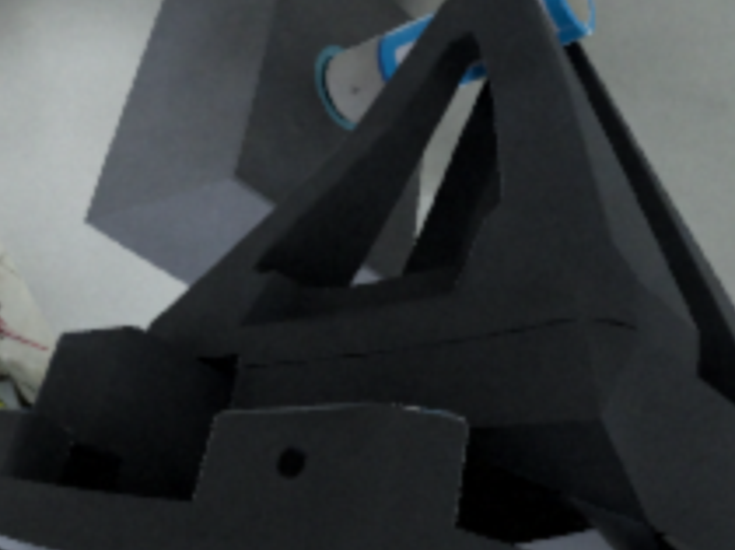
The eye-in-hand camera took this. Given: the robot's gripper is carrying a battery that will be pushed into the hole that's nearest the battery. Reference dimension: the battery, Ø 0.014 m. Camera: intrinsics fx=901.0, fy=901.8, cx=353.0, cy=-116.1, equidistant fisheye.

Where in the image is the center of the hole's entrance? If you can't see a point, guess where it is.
(344, 88)

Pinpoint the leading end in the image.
(344, 91)

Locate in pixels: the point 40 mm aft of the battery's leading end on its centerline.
(524, 16)

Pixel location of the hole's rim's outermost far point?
(363, 81)

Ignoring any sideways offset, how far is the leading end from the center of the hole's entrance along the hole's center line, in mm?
6 mm

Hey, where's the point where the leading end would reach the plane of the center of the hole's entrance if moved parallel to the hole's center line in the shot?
(320, 100)

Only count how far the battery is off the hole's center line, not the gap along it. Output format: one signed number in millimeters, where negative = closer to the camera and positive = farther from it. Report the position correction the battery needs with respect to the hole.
9

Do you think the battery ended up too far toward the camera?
Yes
